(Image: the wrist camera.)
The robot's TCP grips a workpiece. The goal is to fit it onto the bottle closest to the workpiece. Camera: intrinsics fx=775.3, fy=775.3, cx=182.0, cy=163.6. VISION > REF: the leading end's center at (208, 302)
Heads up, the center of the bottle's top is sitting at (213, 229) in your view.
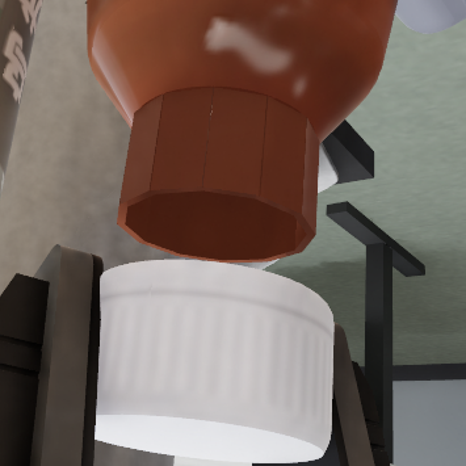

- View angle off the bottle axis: 69 degrees
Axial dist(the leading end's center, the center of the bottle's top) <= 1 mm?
No
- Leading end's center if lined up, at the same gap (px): (206, 305)
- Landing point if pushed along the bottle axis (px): (216, 225)
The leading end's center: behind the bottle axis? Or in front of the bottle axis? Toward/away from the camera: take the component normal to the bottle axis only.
In front
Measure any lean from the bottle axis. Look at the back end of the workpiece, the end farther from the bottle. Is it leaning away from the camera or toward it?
Toward it
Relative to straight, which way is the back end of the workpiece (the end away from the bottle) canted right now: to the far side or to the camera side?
Camera side
